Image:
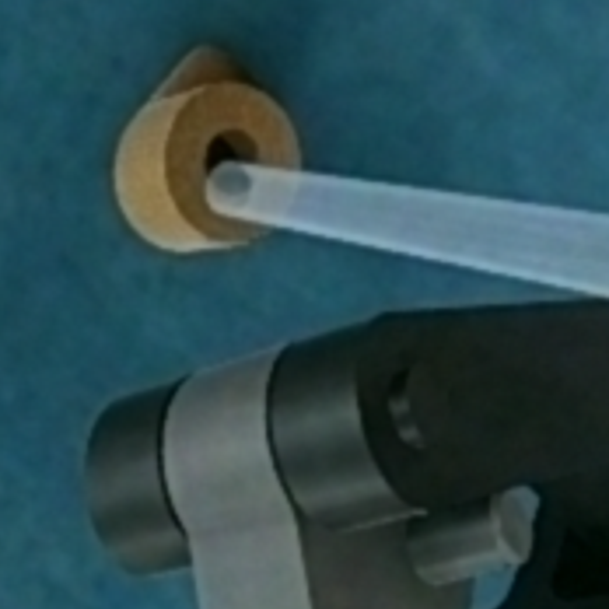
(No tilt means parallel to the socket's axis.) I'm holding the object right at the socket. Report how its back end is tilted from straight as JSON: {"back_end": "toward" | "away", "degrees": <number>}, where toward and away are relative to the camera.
{"back_end": "toward", "degrees": 3}

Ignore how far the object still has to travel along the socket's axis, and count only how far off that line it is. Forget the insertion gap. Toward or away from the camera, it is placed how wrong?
Too much toward the camera

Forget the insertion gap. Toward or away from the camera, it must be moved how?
Away from the camera

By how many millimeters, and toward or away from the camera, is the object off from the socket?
7.4 mm toward the camera.

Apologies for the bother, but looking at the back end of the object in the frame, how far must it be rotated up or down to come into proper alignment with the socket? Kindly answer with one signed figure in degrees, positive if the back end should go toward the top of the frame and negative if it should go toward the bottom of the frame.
+8°

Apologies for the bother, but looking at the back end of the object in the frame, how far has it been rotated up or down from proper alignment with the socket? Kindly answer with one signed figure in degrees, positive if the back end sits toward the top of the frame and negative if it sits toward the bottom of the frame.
-8°

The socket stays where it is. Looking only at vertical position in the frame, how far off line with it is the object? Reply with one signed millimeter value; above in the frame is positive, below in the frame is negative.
-5.4 mm
